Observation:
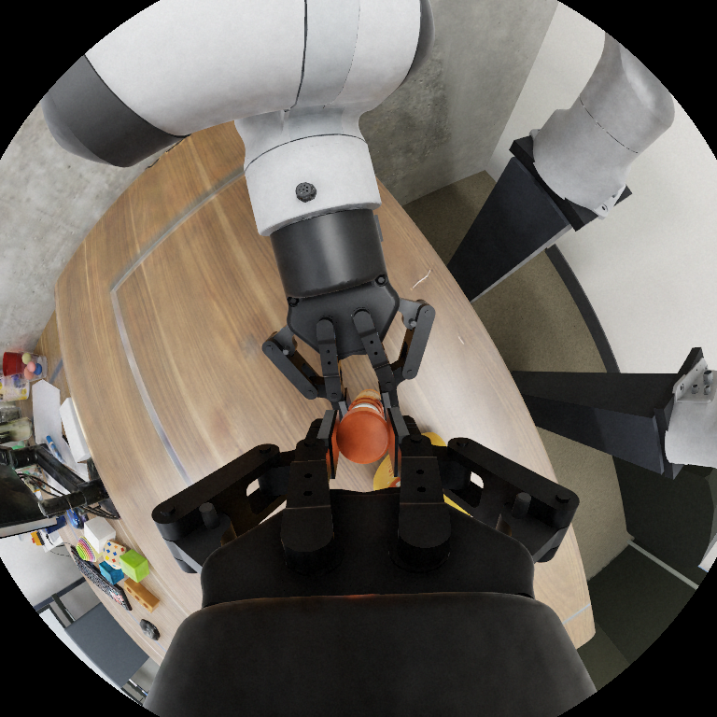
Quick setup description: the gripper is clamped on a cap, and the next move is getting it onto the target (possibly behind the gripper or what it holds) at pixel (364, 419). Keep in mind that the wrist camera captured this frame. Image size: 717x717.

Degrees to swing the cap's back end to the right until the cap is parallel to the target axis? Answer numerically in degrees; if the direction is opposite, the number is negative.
-5
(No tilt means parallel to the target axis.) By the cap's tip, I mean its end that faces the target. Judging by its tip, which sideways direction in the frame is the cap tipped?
Left
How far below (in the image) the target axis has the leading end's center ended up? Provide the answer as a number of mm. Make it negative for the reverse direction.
+0.1
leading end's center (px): x=363, y=430
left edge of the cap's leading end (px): x=339, y=429
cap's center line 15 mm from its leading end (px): x=363, y=434
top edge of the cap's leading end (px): x=363, y=406
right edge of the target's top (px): x=380, y=419
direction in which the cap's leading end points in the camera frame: [0.01, 0.09, 1.00]
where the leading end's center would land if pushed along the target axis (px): x=366, y=419
